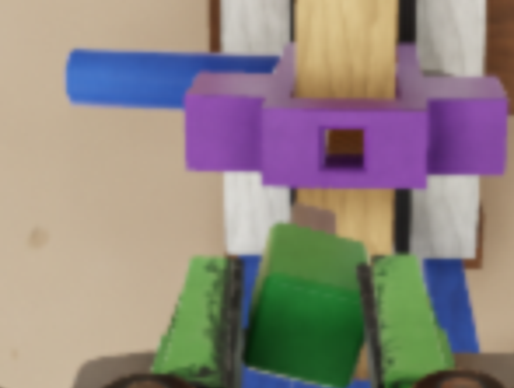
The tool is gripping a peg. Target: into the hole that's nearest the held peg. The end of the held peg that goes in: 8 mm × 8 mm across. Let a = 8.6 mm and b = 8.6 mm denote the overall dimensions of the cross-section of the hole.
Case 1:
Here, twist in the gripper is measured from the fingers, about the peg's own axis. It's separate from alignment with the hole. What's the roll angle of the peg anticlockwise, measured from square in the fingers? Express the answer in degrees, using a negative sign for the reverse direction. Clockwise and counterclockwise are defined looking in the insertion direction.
-14.2

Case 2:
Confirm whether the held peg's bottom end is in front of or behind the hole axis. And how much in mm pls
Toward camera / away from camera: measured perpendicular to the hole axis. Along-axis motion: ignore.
behind, 3.7 mm

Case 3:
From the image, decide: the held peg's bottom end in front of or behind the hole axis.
behind

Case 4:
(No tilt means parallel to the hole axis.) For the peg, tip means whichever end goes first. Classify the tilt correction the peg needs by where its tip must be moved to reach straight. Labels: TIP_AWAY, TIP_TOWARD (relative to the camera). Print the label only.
TIP_TOWARD

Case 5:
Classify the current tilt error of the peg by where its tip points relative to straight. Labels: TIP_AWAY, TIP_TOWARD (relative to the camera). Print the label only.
TIP_AWAY

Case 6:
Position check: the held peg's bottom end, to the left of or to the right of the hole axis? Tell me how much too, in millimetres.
left, 5.1 mm

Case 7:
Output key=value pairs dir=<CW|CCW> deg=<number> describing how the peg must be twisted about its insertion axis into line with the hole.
dir=CCW deg=14.7

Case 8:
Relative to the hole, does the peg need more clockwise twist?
No.
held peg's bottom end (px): (309, 218)
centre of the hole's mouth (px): (343, 149)
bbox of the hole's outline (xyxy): [322, 128, 366, 170]
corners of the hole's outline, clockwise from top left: (322, 128), (366, 129), (365, 170), (322, 169)
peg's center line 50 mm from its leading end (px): (308, 330)
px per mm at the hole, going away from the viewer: 4.4
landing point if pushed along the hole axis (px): (318, 162)
